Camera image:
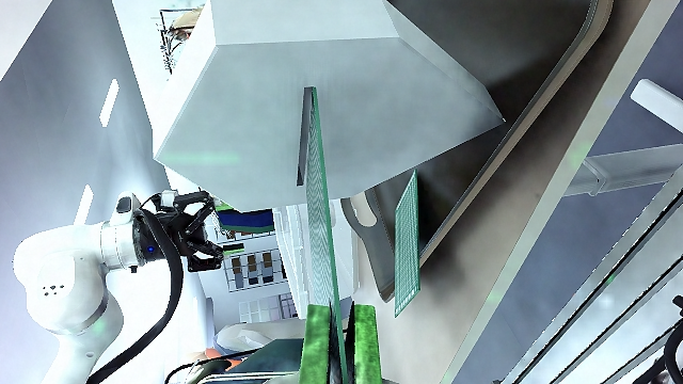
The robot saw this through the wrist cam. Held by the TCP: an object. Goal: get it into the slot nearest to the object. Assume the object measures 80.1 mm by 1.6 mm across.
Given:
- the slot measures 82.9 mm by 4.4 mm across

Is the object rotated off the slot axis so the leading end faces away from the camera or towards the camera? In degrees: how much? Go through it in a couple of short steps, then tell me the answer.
Leading end at (310,145)
50 mm back along its center line: (317,230)
If it were straight, that would be at (331,229)
The difference has a component of 2.3 px towards the camera
At about 0.93 px/mm, that's 2.3 / 0.93 = 2.5 mm
Its tail end leans asin(2.5 / 50) = 3° that way, so its leading end points away from the camera
So: Away, 3°
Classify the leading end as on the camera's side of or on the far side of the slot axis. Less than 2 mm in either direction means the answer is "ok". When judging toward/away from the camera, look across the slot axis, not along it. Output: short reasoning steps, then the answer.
Leading end at (310,145), slot at (303,144)
Gap along the axis ≈ 6.7 mm
Pushed straight in, it lands at (307,135)
Its miss has a component of 7.5 px towards the camera
Scale that way ≈ 1.16 px/mm
Offset = 7.5 / 1.16 = 6.5 mm
So: Camera's side
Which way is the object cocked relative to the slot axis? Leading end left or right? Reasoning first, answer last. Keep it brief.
Leading end at (310,145)
50 mm back along its center line: (317,230)
If it were straight, that would be at (331,229)
The difference has a component of 13.8 px left
At about 2.19 px/mm, that's 13.8 / 2.19 = 6.3 mm
Its tail end leans asin(6.3 / 50) = 7° that way, so its leading end points right
So: Right
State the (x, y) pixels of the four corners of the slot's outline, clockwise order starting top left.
(304,87), (313,86), (303,185), (296,186)
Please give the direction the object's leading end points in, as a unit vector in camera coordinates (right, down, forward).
[-0.11, -0.83, 0.54]
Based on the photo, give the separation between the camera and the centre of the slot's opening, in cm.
22.1 cm
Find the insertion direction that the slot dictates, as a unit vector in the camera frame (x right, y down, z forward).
[-0.24, -0.84, 0.49]
